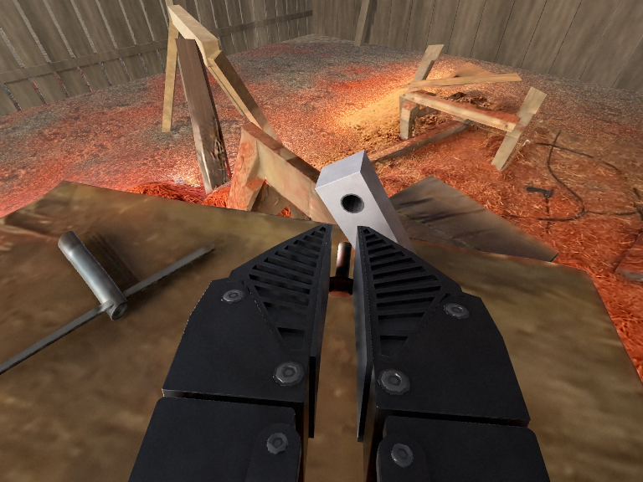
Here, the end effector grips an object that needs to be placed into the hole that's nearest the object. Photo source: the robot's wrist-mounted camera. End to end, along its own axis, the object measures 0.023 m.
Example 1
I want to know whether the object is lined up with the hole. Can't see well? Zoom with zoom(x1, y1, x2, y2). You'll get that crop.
zoom(290, 170, 440, 320)
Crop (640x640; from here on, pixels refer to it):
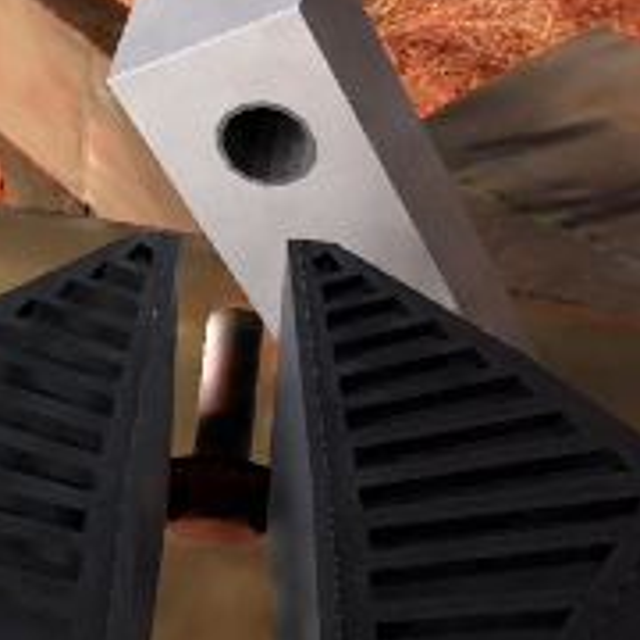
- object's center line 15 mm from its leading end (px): x=225, y=457
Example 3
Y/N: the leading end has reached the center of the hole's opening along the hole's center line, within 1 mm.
no
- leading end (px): x=237, y=317
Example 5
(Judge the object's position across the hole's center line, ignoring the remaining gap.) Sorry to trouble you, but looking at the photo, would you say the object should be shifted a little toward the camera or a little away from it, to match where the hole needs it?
toward
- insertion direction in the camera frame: [0.19, -0.69, 0.70]
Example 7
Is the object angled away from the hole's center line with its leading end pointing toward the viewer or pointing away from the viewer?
toward
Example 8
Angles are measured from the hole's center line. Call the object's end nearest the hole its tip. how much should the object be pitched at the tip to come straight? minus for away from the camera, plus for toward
-19°
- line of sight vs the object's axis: 64°
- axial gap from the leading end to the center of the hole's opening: 18.0 mm
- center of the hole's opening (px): x=266, y=145
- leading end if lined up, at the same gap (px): x=243, y=257
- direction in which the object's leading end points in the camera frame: [0.11, -0.89, 0.43]
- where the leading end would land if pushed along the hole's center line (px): x=259, y=204
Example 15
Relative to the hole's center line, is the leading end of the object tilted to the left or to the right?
left
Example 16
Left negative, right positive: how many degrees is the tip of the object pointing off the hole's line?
-6°
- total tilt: 20°
